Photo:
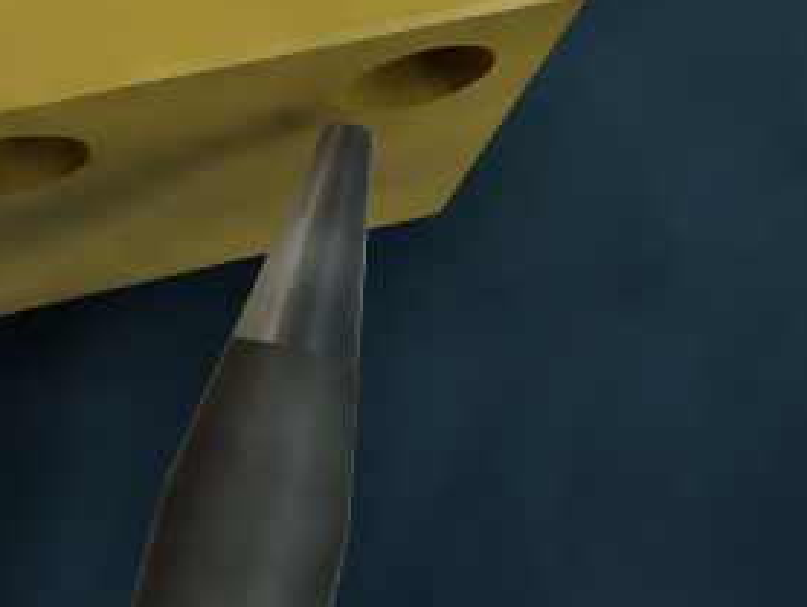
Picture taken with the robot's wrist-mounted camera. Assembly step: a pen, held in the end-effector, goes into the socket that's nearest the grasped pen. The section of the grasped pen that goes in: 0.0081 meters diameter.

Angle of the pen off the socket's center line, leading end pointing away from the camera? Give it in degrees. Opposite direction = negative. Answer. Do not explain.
5
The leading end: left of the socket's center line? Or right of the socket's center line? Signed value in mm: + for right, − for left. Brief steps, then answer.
Leading end at x=349, y=131, socket at x=417, y=80
Gap along the axis ≈ 2.0 mm
Pushed straight in, it lands at x=340, y=99
Its miss has a component of 78.8 px left
Scale that way ≈ 17.35 px/mm
Offset = 78.8 / 17.35 = 4.5 mm
So: -4.5
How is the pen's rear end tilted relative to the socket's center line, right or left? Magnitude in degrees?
Left, 27°
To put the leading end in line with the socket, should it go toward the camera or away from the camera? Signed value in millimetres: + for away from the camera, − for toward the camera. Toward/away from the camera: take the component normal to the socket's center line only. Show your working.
Leading end at x=349, y=131, socket at x=417, y=80
Gap along the axis ≈ 2.0 mm
Pushed straight in, it lands at x=340, y=99
Its miss has a component of 3.5 px toward the camera
Scale that way ≈ 5.41 px/mm
Offset = 3.5 / 5.41 = 0.6 mm
So: 0.6
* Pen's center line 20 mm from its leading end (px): x=260, y=490
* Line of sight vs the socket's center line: 72°
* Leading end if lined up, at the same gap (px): x=426, y=112
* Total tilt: 28°
